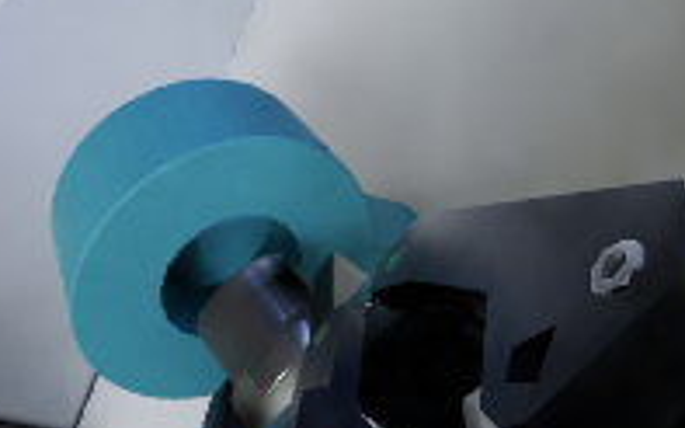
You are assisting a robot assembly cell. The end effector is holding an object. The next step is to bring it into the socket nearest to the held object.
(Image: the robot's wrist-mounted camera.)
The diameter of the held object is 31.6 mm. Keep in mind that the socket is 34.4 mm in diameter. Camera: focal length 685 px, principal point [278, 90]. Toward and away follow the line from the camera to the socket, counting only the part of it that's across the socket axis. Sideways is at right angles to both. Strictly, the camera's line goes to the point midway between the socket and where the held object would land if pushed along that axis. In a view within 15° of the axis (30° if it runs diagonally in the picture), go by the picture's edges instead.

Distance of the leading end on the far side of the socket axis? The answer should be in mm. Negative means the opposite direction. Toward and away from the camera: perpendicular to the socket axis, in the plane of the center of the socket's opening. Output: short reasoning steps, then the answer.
Leading end at [241, 293], socket at [233, 278]
Gap along the axis ≈ 5.2 mm
Pushed straight in, it lands at [233, 279]
Its miss has a component of 0.3 px further from the camera
Scale that way ≈ 3.12 px/mm
Offset = 0.3 / 3.12 = 0.1 mm
Answer: 0.1

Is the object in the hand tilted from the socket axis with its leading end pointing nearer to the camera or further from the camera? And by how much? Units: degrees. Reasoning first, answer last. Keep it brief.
If it were straight, the object would be seen about 46° from end-on
It's seen about 69° from end-on
Its rear end leans 69 - 46 = 23° further from the camera, so its leading end points nearer to the camera
Answer: nearer, 23 degrees

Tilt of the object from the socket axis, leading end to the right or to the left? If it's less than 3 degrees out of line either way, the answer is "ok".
left

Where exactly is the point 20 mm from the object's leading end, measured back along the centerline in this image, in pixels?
[298, 363]

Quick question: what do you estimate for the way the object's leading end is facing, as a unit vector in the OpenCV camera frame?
[-0.63, -0.58, 0.51]

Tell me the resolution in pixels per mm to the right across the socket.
4.4

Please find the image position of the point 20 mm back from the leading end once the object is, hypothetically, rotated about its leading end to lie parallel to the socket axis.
[276, 357]

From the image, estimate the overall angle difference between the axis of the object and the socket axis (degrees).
24 degrees

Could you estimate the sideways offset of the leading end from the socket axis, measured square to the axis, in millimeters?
0.2 mm
